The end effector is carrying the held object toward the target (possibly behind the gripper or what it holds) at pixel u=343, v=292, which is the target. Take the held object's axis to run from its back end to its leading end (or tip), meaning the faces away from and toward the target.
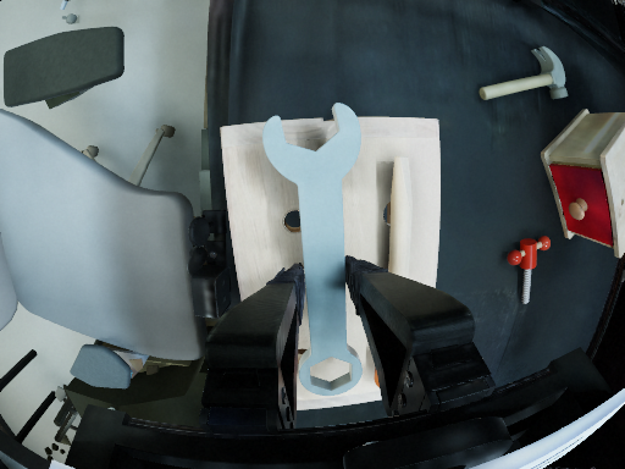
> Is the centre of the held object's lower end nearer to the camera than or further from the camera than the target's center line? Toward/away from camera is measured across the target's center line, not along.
nearer

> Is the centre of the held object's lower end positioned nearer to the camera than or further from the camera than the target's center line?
nearer

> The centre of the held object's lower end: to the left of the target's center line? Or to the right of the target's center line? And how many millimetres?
left, 5.3 mm

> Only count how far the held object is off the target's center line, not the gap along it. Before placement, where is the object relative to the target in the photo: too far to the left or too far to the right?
It's too far to the left.

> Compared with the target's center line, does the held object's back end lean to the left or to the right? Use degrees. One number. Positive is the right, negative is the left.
-1
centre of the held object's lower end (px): (325, 271)
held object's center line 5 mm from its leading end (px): (326, 275)
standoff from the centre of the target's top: 20.9 mm
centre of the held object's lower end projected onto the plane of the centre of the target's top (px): (321, 258)
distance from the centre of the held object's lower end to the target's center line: 26.6 mm
